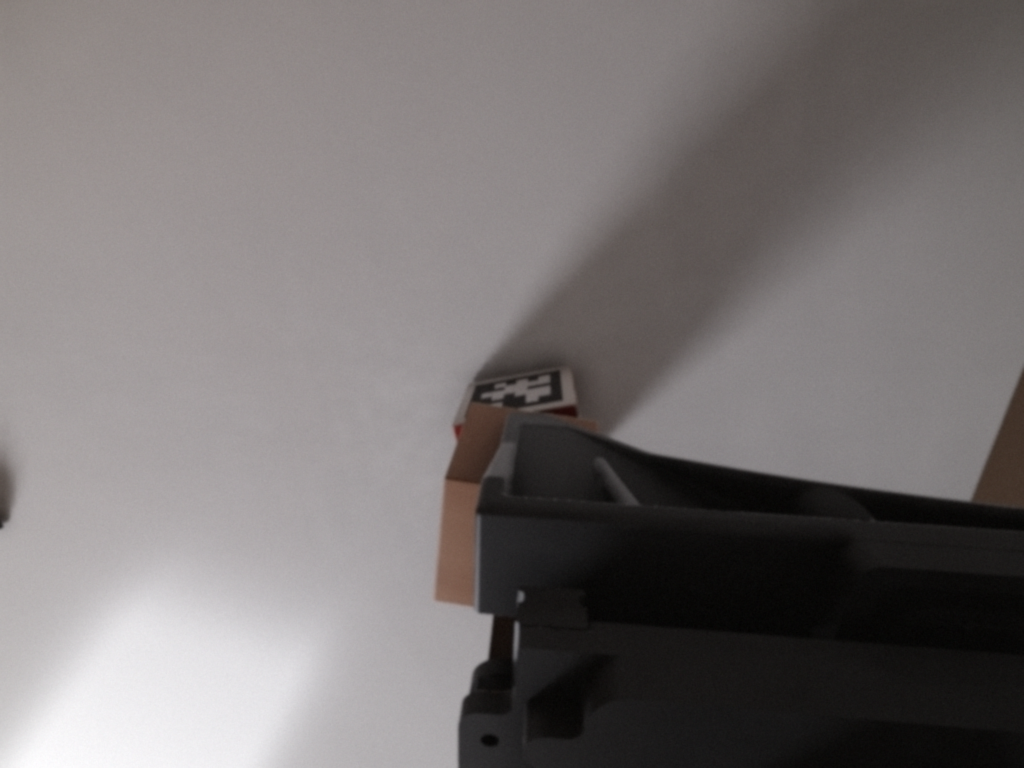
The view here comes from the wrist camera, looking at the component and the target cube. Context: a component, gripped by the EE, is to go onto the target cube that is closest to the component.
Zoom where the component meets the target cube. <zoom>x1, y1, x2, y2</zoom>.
<zoom>370, 370, 660, 660</zoom>
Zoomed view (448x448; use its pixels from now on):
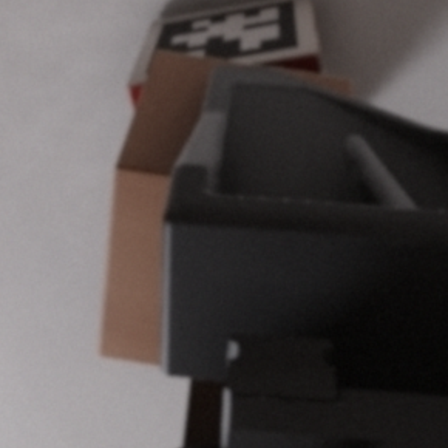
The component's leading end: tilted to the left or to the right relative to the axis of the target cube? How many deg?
1.5° right
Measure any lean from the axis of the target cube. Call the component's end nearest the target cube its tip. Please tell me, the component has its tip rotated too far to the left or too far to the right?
Too far to the right.
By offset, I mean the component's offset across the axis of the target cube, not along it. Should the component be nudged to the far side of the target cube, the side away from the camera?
Yes
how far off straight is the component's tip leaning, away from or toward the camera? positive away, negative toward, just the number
-4.3°
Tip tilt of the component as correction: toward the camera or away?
As correction, the tip should be tilted 4.3° away from the camera.
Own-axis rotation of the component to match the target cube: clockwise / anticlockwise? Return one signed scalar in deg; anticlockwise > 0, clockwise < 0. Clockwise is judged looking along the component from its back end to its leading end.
19.5
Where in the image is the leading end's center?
(241, 146)
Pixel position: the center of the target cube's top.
(240, 156)
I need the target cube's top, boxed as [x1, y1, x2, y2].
[123, 50, 352, 252]
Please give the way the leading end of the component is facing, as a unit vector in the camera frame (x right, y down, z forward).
[0.08, -0.39, 0.92]
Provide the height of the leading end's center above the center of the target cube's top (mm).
3
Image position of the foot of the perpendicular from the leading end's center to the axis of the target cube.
(240, 162)
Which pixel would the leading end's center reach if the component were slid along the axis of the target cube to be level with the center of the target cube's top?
(242, 140)
